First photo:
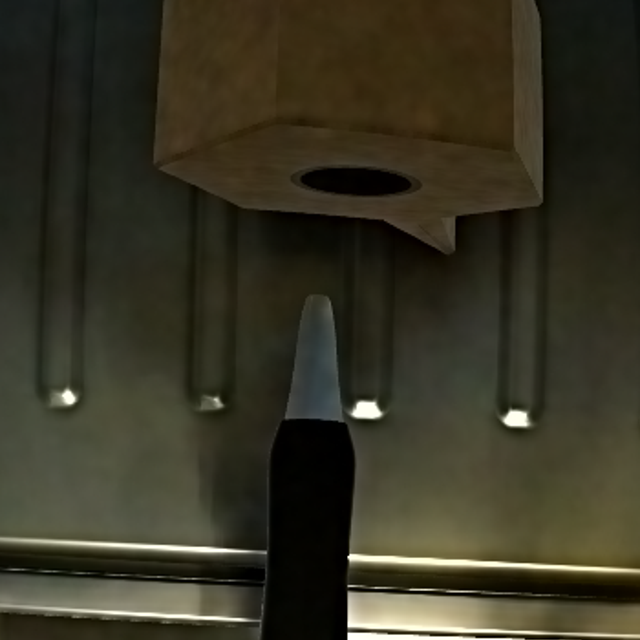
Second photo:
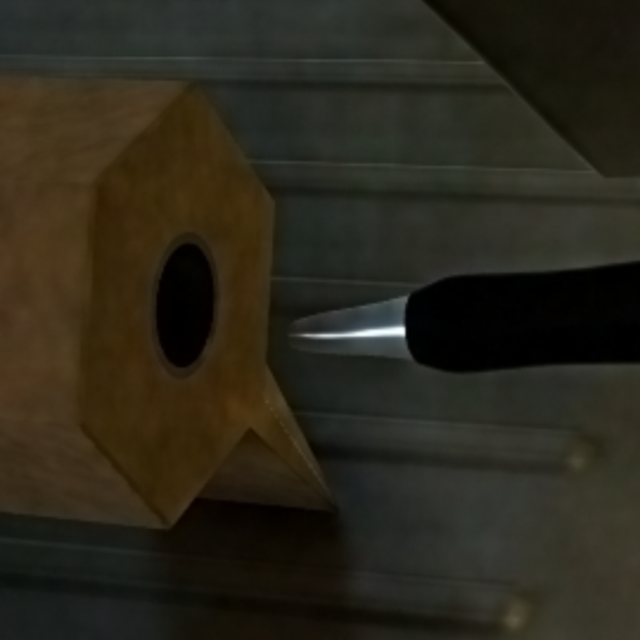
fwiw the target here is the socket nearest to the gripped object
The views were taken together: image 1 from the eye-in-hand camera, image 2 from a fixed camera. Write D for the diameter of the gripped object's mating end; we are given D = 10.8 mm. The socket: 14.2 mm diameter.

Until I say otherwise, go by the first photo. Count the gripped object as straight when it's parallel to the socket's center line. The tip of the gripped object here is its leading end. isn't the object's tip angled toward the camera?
no

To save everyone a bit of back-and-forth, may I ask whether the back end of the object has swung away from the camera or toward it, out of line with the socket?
Toward

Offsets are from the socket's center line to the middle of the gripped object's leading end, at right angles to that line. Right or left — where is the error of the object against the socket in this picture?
Left
